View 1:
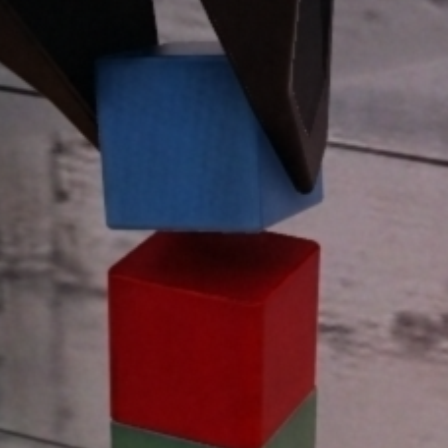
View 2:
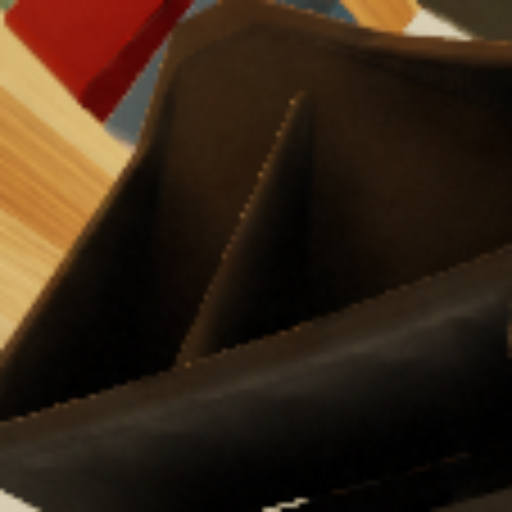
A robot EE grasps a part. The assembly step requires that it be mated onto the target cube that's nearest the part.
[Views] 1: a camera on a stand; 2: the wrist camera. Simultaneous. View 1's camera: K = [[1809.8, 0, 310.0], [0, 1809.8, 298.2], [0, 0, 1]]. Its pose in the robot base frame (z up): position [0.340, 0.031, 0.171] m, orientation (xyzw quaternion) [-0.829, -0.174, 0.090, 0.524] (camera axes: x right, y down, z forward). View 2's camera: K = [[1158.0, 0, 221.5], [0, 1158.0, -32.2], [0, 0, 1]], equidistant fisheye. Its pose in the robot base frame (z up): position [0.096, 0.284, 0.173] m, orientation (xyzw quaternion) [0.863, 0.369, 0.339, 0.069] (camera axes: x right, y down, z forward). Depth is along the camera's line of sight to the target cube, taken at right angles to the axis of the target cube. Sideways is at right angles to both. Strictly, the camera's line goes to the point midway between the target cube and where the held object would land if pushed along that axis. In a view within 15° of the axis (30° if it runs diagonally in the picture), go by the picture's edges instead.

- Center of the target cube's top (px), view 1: (216, 255)
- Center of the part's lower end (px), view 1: (217, 216)
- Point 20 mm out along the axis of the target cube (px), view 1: (217, 148)
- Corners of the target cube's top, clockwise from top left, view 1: (100, 271), (177, 211), (326, 240), (259, 305)
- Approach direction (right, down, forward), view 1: [-0.03, 0.90, 0.44]
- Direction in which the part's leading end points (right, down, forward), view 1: [0.05, 0.98, 0.21]
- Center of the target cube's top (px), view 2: (191, 80)
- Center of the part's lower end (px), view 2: (217, 101)
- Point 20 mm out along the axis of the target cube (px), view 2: (262, 141)
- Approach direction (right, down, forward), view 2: [-0.53, -0.37, 0.76]
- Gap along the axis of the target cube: 7.4 mm
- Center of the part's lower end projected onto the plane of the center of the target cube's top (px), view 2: (192, 80)
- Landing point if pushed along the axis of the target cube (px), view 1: (217, 255)
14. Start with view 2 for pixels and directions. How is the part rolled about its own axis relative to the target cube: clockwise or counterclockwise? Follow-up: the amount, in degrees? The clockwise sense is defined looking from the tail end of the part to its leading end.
1 degree counterclockwise
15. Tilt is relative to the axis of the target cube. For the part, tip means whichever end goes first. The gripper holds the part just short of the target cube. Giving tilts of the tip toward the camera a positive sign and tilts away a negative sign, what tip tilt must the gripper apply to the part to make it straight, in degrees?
+9°
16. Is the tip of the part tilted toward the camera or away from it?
away
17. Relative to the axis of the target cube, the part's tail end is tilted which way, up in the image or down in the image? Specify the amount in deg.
11 degrees up
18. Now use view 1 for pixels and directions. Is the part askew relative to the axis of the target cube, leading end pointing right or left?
Right
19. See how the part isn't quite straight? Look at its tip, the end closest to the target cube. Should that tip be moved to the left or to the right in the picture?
Left
